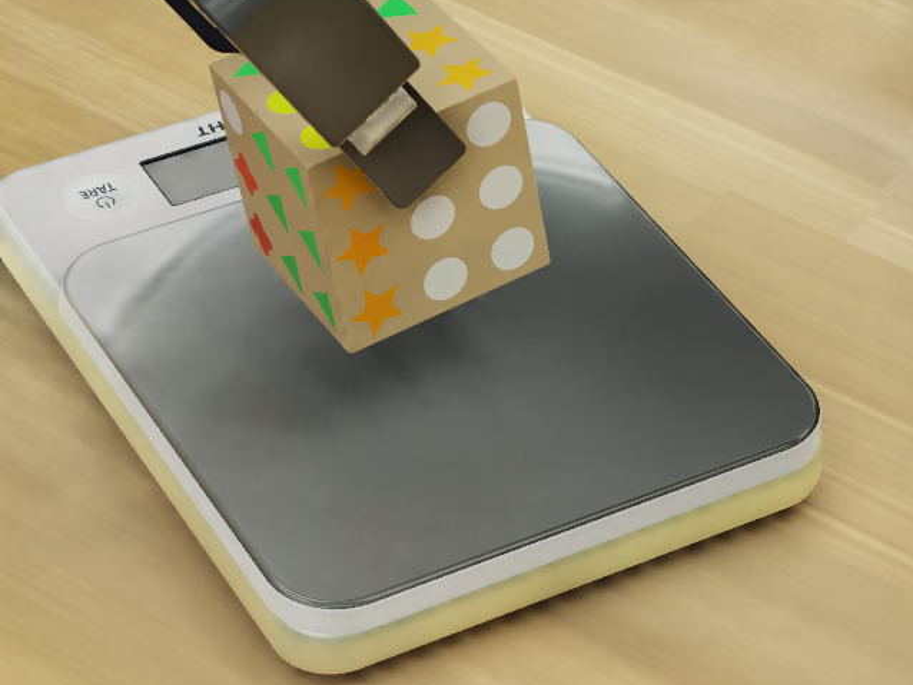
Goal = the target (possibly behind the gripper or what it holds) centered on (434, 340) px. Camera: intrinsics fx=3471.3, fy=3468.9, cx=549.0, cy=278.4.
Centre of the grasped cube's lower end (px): (400, 255)
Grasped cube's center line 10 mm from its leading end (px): (393, 223)
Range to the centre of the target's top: 87.4 cm
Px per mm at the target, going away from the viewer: 2.6
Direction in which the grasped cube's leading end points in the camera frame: [0.14, 0.79, 0.60]
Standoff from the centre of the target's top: 27.0 mm
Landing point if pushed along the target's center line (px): (400, 339)
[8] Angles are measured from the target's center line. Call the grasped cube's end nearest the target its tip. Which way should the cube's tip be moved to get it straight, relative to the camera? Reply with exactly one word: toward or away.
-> away
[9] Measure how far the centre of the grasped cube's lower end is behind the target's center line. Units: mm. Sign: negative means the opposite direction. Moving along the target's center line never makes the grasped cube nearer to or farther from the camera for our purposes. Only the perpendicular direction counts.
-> 0.3
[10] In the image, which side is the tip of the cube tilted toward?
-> Right
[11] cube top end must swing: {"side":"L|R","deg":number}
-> {"side":"R","deg":10}
